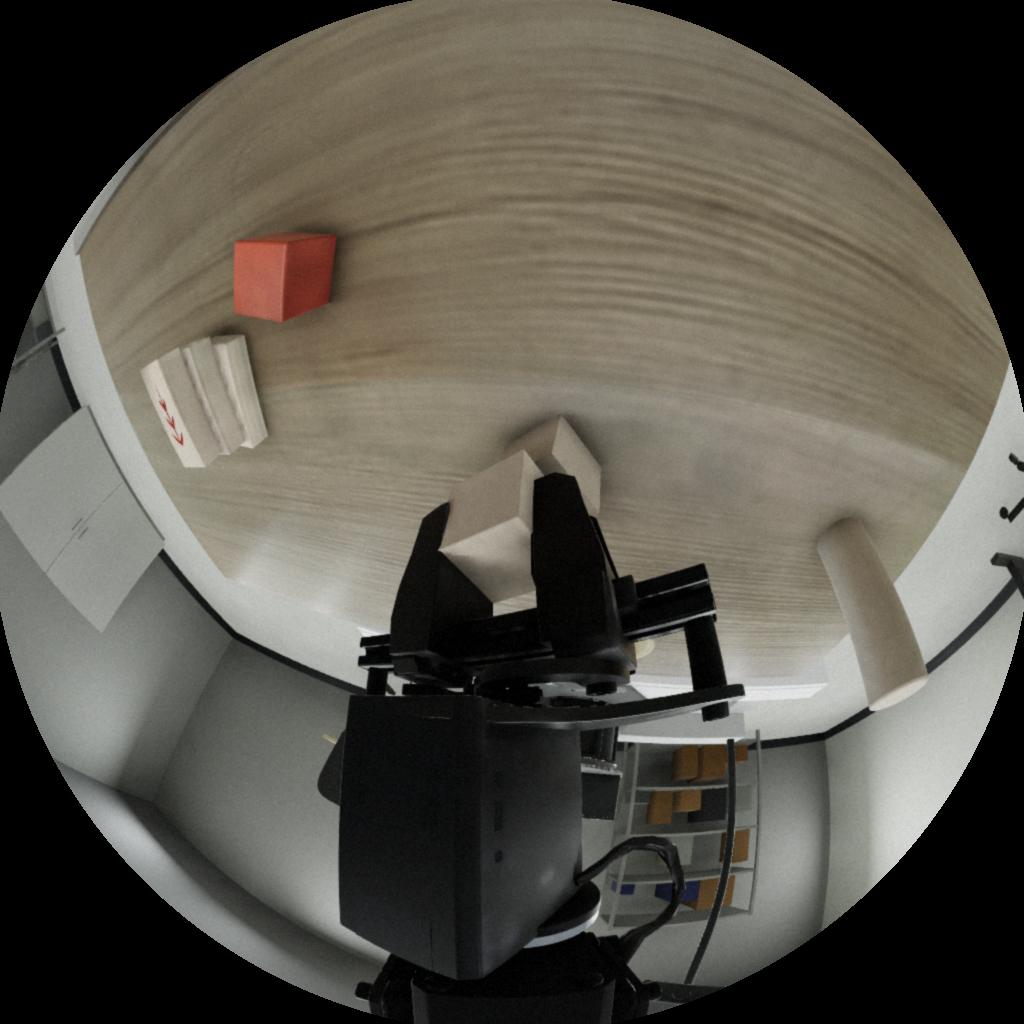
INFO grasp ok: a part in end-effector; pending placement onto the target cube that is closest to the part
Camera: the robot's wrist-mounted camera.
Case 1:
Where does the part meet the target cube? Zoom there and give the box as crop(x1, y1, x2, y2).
crop(360, 330, 660, 630)
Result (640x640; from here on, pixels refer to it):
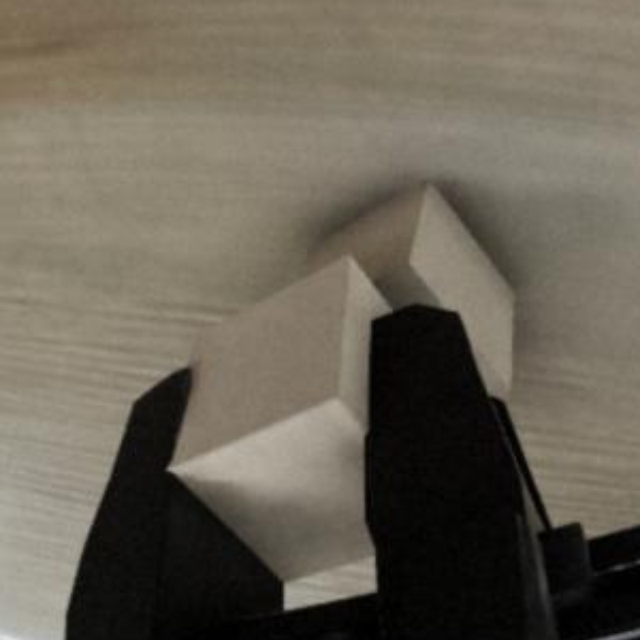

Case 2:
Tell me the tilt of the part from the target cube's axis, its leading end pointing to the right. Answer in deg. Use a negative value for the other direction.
-8

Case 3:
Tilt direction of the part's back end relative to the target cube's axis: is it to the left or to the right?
right

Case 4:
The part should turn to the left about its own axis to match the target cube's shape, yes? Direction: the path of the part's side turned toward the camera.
yes

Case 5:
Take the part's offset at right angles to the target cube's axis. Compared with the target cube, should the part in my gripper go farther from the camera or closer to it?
It should go farther from the camera.

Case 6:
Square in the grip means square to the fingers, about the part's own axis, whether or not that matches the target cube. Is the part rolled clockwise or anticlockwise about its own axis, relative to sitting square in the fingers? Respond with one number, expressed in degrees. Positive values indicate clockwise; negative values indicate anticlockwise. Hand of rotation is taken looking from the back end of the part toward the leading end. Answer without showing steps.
-6

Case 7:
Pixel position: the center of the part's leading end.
[322, 358]

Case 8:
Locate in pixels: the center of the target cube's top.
[389, 366]

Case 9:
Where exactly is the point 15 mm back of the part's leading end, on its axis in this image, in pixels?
[314, 430]

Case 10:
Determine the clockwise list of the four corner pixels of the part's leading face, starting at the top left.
[194, 334], [349, 252], [448, 382], [301, 443]

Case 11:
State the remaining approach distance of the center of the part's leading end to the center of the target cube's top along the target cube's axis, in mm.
5 mm

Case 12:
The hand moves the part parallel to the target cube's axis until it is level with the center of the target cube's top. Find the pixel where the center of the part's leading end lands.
[329, 339]

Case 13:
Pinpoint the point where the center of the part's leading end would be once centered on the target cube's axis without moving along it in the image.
[384, 386]

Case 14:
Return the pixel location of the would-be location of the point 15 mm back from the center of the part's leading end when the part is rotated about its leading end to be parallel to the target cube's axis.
[300, 426]
